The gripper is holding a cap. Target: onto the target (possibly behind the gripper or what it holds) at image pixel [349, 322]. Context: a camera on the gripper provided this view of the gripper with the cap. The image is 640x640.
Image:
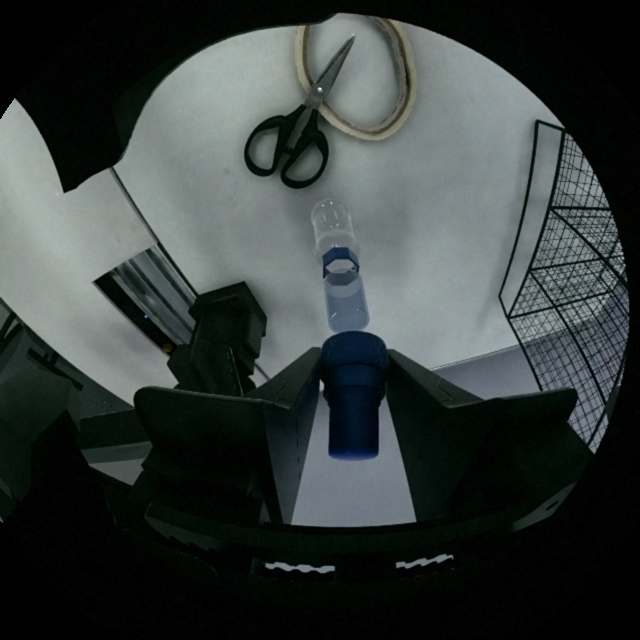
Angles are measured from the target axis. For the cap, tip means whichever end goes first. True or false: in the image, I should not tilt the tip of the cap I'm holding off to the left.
False
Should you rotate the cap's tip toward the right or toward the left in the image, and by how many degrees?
Toward the left, 6°
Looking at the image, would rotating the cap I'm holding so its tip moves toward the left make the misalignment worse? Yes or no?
No
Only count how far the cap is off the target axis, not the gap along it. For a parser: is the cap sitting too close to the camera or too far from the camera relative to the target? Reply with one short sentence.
It is too close to the camera.
